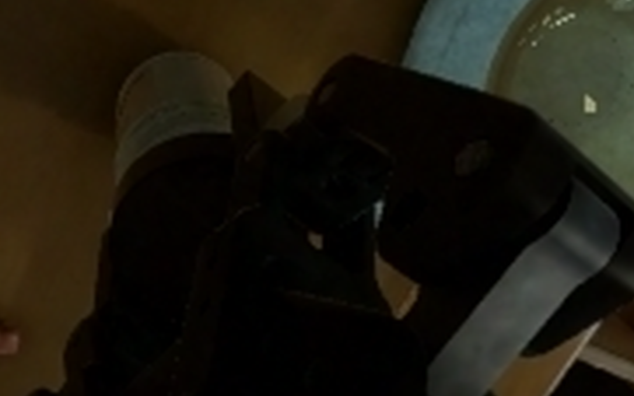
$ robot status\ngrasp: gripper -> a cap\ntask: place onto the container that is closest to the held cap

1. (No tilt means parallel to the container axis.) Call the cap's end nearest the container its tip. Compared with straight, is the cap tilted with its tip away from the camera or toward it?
It's tilted with its tip toward the camera.
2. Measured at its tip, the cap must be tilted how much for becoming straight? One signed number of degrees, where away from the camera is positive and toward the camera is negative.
+9°
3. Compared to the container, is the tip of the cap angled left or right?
Right.
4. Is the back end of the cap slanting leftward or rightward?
It slants leftward.
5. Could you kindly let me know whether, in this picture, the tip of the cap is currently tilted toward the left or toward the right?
The tip is tilted toward the right.
